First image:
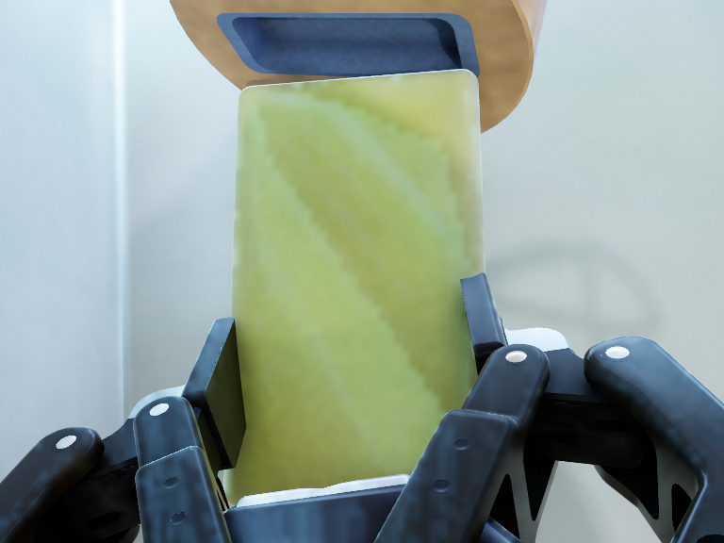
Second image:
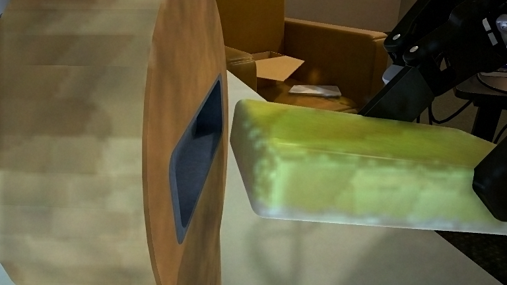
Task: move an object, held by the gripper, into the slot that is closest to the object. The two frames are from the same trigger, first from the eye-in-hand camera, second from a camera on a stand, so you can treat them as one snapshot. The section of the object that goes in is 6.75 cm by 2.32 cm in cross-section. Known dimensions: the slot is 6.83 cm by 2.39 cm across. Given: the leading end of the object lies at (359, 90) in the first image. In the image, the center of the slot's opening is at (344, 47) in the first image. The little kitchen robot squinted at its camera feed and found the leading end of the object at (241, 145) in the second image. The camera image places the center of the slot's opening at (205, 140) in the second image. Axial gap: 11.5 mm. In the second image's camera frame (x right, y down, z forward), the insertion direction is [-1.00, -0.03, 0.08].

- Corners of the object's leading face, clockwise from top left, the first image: (239, 82), (473, 63), (472, 98), (261, 114)
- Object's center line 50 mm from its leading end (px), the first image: (359, 259)
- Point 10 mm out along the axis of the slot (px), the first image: (335, 75)
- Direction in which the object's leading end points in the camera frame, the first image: [0.00, -0.98, 0.20]
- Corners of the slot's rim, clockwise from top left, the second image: (219, 77), (222, 130), (182, 235), (173, 157)
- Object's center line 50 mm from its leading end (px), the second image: (367, 159)
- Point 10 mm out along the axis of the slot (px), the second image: (234, 140)
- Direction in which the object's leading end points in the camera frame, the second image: [-0.97, -0.11, -0.21]
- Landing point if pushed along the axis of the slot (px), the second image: (209, 144)
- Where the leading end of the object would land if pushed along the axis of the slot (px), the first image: (369, 58)
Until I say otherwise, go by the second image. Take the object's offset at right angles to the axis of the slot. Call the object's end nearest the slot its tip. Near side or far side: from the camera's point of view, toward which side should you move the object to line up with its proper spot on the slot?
Near side
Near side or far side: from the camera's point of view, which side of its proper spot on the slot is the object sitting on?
Far side
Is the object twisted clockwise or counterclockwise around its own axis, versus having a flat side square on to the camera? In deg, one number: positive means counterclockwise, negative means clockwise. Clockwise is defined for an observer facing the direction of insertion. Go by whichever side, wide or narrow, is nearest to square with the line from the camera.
18
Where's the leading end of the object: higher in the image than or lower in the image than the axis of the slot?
Lower
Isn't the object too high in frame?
No
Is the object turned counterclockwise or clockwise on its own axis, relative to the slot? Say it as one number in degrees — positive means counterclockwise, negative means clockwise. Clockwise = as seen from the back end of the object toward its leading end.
-9
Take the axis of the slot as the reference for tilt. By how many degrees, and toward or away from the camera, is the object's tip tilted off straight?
17 degrees, toward the camera.
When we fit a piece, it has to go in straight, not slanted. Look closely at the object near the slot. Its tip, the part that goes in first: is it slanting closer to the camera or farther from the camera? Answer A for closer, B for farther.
A
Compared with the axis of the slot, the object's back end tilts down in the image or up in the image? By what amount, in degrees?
Down, 5°
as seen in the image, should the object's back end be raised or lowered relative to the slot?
it should be raised.
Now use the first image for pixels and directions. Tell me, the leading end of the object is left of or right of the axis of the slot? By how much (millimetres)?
Right, 8.0 mm
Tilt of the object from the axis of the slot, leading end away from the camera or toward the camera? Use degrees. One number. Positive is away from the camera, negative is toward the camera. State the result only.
-4
